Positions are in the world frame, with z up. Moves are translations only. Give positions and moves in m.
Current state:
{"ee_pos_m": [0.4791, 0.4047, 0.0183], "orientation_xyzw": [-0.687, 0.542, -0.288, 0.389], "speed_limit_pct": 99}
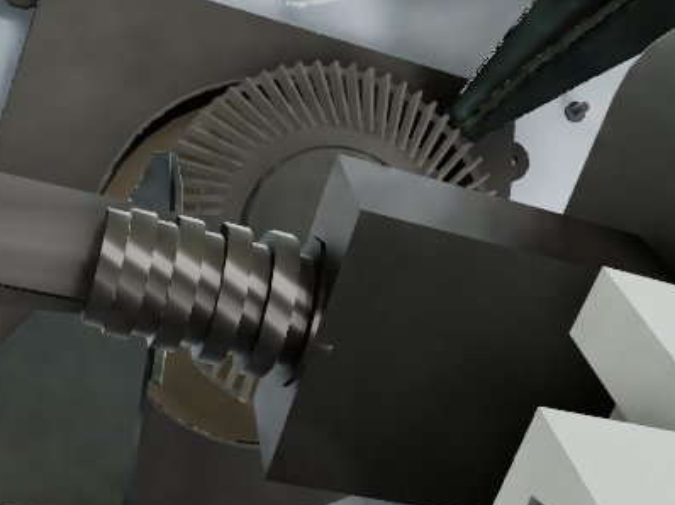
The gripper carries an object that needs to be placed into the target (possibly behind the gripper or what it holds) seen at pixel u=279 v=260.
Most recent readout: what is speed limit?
99%
